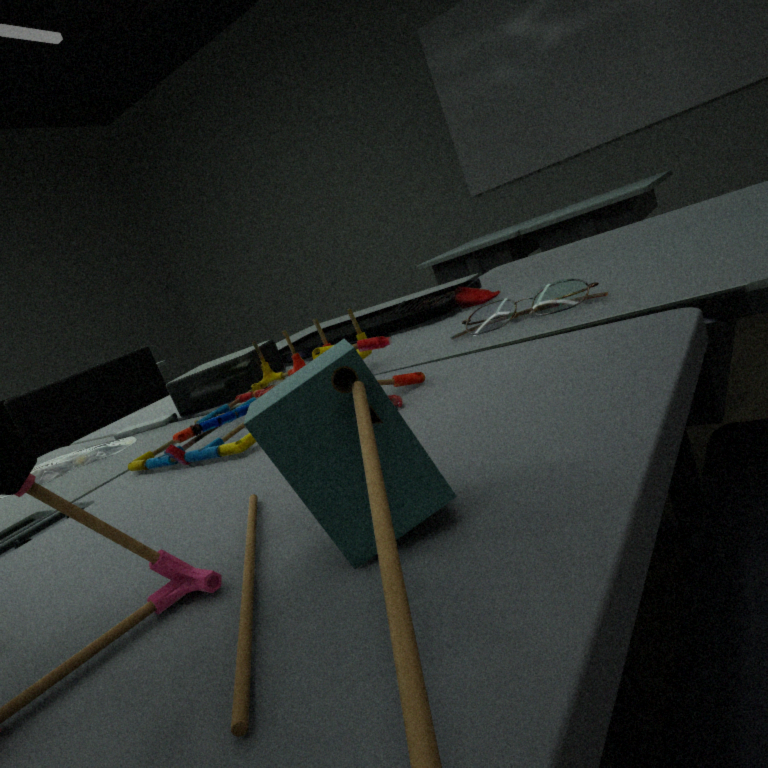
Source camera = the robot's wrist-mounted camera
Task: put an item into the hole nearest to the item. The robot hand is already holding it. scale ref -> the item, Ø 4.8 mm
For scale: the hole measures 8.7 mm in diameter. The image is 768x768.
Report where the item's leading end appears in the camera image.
[358, 386]
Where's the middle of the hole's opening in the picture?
[344, 379]
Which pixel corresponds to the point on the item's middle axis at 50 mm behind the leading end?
[371, 459]
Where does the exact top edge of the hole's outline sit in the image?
[344, 368]
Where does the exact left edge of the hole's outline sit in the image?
[333, 380]
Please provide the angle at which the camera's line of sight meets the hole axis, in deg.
10°
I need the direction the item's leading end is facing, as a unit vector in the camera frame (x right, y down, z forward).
[-0.12, -0.42, 0.90]
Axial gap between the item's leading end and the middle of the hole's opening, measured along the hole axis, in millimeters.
Unclear when looking along the axis: roughly 0 to 8 mm. A look from the side would settle it.
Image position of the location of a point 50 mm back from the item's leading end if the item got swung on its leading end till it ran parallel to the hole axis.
[378, 414]
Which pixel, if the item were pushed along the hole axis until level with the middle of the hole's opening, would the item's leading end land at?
[357, 386]
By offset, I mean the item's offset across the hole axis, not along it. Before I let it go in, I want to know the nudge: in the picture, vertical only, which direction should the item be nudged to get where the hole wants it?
Up
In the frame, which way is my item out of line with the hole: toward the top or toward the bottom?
bottom
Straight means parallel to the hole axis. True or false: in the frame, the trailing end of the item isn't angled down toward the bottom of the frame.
False
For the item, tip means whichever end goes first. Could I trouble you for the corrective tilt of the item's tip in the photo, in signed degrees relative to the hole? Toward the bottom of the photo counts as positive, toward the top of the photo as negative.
+16°
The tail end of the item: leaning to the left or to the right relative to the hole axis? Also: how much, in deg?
left, 2°
